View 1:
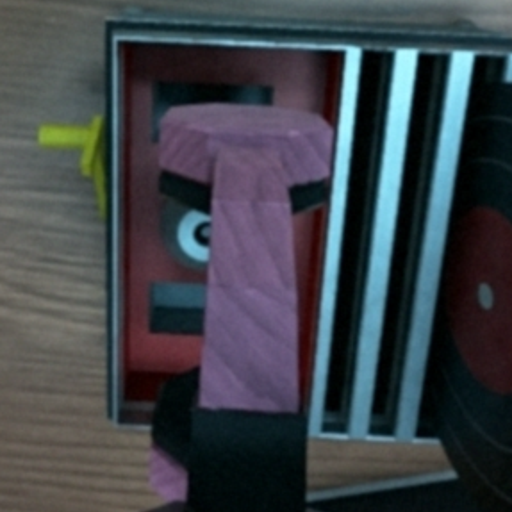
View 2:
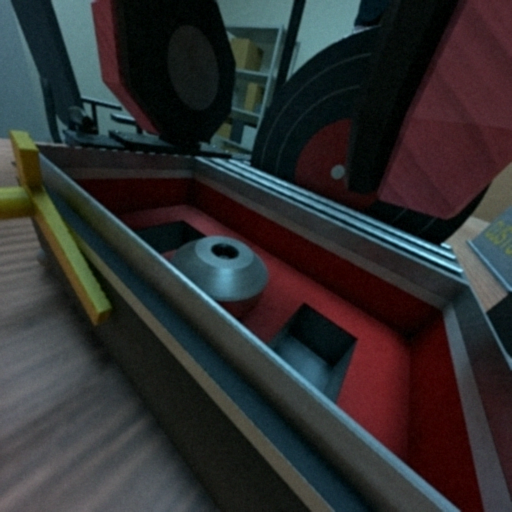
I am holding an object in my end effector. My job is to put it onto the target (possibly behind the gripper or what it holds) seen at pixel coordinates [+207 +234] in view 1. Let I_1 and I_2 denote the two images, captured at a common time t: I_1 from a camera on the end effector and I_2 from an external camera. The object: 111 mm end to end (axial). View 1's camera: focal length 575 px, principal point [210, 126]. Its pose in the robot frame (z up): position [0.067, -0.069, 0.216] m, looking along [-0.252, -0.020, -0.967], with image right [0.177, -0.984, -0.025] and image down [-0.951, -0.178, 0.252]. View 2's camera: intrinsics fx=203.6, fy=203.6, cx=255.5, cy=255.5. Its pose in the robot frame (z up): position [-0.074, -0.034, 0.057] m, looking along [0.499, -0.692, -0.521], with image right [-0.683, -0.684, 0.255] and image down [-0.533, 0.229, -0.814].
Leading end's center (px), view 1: [234, 269]
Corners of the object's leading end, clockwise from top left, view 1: [209, 102], [278, 106], [257, 420], [195, 416]
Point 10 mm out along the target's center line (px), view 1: [206, 246]
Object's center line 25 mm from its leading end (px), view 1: [235, 306]
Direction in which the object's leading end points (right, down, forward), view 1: [0.03, -0.17, 0.98]
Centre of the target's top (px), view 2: [225, 251]
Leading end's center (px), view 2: [255, 159]
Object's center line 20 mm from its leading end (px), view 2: [268, 84]
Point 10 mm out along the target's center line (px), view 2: [230, 227]
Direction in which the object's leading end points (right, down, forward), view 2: [-0.19, 0.85, 0.50]
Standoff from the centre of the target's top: 32 mm
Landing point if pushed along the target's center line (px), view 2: [235, 240]
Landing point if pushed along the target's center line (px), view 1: [233, 227]
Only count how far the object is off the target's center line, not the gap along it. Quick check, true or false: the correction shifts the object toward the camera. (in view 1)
False
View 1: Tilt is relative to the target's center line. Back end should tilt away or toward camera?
away
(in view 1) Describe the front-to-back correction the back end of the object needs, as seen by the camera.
Leaning away from the camera
